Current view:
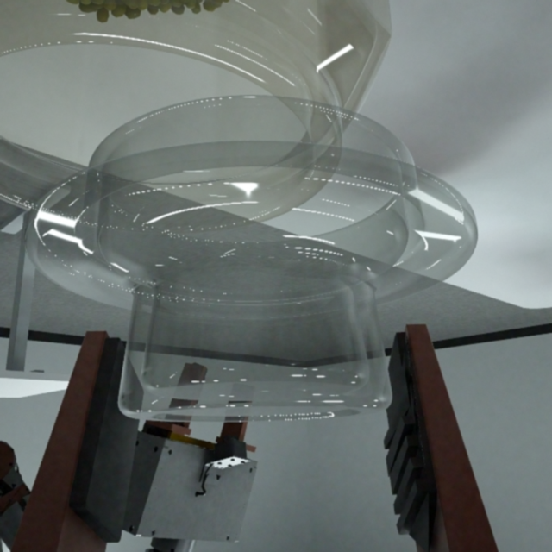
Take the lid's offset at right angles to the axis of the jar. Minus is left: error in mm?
27.3 mm
